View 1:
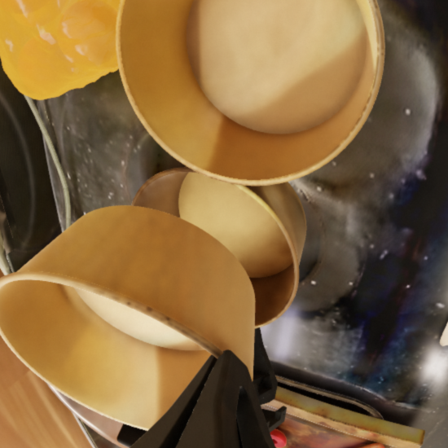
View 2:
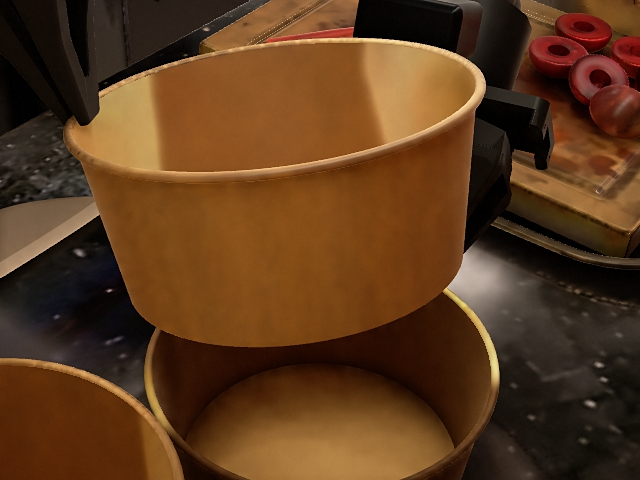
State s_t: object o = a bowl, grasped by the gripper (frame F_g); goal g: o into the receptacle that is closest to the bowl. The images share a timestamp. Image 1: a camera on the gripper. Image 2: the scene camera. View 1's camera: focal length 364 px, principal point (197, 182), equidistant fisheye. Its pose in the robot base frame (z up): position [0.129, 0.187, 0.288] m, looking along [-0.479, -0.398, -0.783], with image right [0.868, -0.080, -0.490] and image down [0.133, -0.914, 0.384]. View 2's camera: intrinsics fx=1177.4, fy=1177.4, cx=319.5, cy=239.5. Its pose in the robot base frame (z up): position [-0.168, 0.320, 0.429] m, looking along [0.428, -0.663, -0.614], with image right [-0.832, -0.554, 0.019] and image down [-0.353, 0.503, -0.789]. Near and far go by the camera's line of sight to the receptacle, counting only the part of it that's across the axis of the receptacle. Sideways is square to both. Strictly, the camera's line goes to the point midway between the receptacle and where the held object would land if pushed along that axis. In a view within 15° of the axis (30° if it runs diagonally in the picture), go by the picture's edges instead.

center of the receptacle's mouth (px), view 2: (322, 358)
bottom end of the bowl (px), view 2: (295, 263)
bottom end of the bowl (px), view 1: (153, 288)
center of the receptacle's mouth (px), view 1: (204, 259)
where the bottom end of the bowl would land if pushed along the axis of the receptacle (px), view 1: (203, 237)
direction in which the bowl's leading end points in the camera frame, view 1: [0.26, -0.51, 0.82]
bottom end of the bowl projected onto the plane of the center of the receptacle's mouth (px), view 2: (294, 384)
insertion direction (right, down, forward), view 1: [0.49, -0.38, 0.78]
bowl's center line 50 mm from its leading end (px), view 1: (120, 358)

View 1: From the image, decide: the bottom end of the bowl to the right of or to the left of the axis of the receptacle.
left

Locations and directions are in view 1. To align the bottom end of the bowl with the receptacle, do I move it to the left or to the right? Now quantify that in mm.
right, 10.9 mm
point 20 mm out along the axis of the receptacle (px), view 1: (190, 274)

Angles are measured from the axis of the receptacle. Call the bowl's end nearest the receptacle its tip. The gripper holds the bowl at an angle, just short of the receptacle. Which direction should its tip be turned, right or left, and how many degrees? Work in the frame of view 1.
Right, 15 degrees

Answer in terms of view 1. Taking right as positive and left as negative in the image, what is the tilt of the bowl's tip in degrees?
-15°

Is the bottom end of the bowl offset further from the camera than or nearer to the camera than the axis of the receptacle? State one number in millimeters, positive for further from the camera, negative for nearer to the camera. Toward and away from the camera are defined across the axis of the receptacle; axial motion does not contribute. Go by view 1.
-15.1

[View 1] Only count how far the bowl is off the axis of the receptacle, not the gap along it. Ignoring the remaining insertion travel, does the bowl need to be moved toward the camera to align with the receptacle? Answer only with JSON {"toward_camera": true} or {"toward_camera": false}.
{"toward_camera": false}
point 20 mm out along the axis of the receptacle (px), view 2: (323, 320)
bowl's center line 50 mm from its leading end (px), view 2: (278, 131)
